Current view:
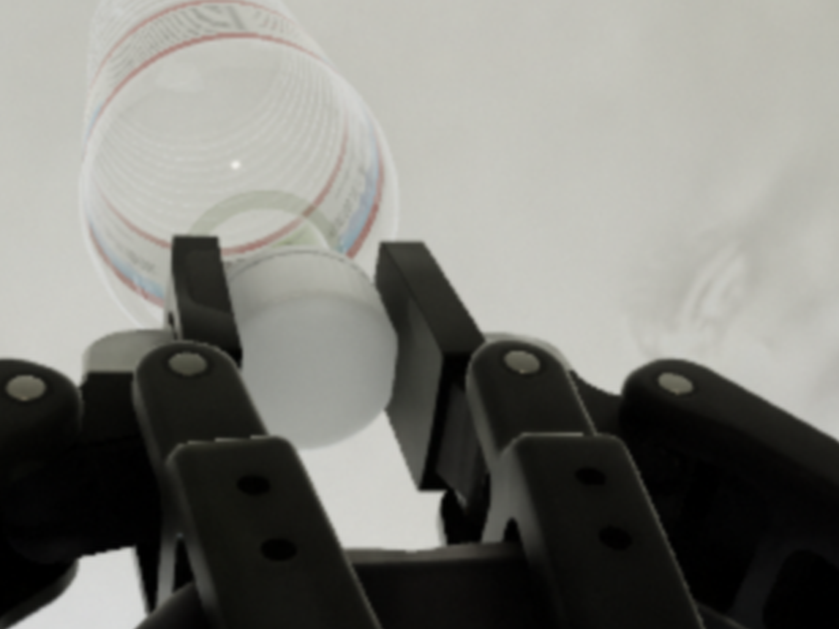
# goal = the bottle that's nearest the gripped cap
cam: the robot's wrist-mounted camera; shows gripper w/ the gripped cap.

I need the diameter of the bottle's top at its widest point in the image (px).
174 px
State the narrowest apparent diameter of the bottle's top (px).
154 px
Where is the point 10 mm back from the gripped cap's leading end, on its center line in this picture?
x=302, y=359
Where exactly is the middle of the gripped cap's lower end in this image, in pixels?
x=292, y=327
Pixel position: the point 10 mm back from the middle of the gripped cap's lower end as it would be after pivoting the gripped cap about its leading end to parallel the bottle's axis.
x=303, y=359
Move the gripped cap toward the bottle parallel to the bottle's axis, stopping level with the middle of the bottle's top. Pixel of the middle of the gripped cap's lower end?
x=272, y=269
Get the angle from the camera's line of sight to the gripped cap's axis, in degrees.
29 degrees
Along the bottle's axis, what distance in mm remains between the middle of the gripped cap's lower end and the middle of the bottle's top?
21.5 mm
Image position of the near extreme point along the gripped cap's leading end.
x=265, y=248
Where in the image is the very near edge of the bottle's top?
x=235, y=197
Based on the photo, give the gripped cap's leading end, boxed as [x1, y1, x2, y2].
[200, 244, 382, 404]
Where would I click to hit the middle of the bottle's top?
x=261, y=274
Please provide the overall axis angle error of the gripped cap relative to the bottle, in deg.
1 degree
